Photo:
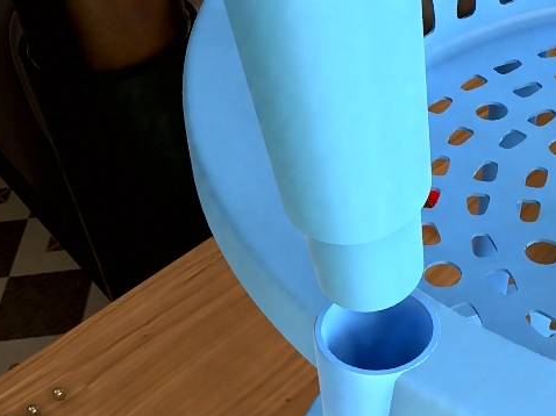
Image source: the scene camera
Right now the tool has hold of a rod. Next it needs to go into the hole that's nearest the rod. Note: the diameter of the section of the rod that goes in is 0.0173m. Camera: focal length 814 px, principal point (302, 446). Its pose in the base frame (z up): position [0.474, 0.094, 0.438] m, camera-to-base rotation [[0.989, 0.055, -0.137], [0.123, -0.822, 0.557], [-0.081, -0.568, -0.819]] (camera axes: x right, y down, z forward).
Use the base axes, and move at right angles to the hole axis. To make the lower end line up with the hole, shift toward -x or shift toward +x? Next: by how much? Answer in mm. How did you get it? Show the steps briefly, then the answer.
Move to the right ≈ 1.0 mm, along [1.00, 0.08, 0.00]
Move further from the camera ≈ 2.6 mm, along [-0.08, 1.00, 0.00]
x: 1.0 × 1.0 + 2.6 × -0.08 = 0.8 mm
Answer: +x, 0.8 mm
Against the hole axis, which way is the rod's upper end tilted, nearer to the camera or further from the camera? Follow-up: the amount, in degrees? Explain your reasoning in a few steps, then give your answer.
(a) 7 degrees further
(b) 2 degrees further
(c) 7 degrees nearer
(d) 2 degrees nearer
If it were straight, the rod would be seen about 47° from end-on
It's seen about 40° from end-on
Its upper end leans 47 - 40 = 7° nearer to the camera, so its lower end points further from the camera
Answer: c
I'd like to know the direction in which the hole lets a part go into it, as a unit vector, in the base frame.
[0.00, 0.00, -1.00]
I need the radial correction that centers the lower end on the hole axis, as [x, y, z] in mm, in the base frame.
[0.8, 2.7, 0.0]
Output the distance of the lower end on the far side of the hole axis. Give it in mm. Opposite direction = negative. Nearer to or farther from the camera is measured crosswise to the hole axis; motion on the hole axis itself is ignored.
-2.6
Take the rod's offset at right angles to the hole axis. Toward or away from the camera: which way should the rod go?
Away from the camera
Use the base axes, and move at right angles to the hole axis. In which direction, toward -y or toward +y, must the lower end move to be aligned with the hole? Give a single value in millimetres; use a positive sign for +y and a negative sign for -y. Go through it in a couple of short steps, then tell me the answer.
Move to the right ≈ 1.0 mm, along [1.00, 0.08, 0.00]
Move further from the camera ≈ 2.6 mm, along [-0.08, 1.00, 0.00]
y: 1.0 × 0.08 + 2.6 × 1.0 = 2.7 mm
Answer: 2.7
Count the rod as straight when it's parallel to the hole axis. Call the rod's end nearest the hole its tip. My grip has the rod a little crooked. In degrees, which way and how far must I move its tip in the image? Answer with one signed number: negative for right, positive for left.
6°
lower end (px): (370, 270)
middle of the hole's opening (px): (376, 327)
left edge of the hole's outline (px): (322, 328)
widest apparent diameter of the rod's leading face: 108 px
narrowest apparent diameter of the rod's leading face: 84 px
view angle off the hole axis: 43 degrees
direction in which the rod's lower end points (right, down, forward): [0.18, 0.45, 0.87]
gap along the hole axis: 16.2 mm
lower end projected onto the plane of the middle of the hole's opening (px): (371, 338)
